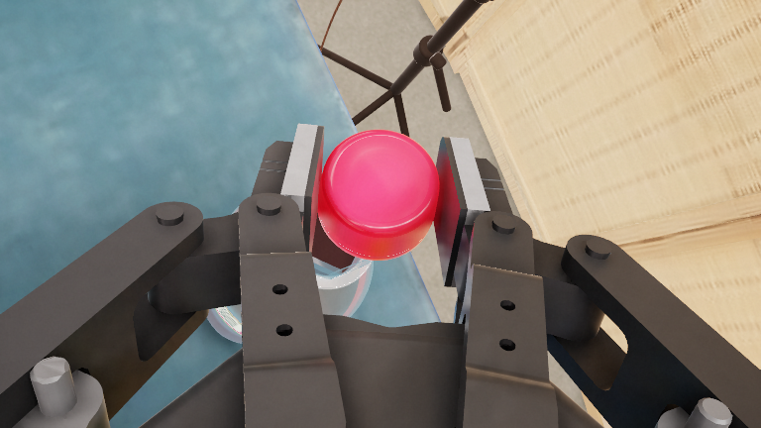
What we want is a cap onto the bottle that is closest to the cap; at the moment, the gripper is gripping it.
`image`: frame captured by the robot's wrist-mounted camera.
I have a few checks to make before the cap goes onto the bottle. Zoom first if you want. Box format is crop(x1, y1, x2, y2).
crop(220, 70, 470, 320)
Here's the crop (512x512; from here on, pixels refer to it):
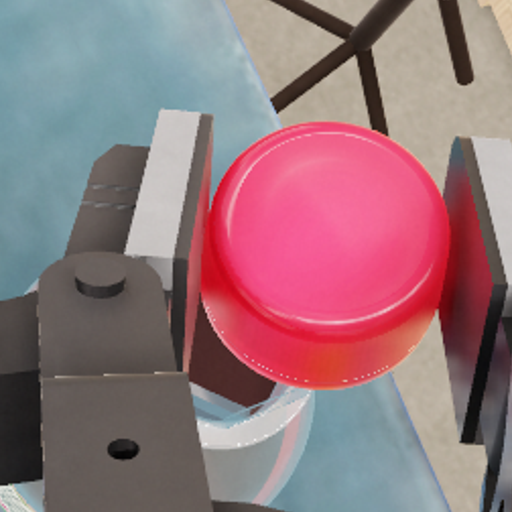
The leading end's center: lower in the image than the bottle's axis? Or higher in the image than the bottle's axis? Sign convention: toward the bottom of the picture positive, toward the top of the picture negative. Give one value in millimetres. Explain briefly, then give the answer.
Leading end at (319, 276), bottle at (247, 322)
Gap along the axis ≈ 10.3 mm
Pushed straight on, it lands at (298, 292)
Its miss has a component of 33.2 px toward the top of the picture
Scale that way ≈ 7.06 px/mm
Offset = 33.2 / 7.06 = 4.7 mm
Answer: -4.7
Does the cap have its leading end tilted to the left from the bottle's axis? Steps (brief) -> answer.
Leading end at (319, 276)
10 mm back along its center line: (326, 246)
If it were straight, that would be at (342, 260)
The difference has a component of 15.6 px to the left
At about 7.62 px/mm, that's 15.6 / 7.62 = 2.0 mm
Its rear end leans asin(2.0 / 10) = 12° that way, so its leading end points to the right
Answer: no
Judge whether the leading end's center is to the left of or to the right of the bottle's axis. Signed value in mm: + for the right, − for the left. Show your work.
Leading end at (319, 276), bottle at (247, 322)
Gap along the axis ≈ 10.3 mm
Pushed straight on, it lands at (298, 292)
Its miss has a component of 50.6 px to the right
Scale that way ≈ 6.98 px/mm
Offset = 50.6 / 6.98 = 7.2 mm
Answer: 7.2
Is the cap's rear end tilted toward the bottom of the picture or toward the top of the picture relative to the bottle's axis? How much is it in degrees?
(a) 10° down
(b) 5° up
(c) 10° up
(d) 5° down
c
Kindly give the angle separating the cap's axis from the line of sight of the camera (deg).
23°
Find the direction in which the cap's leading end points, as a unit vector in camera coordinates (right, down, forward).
[-0.09, 0.37, 0.92]
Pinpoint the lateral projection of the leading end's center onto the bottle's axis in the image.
(266, 308)
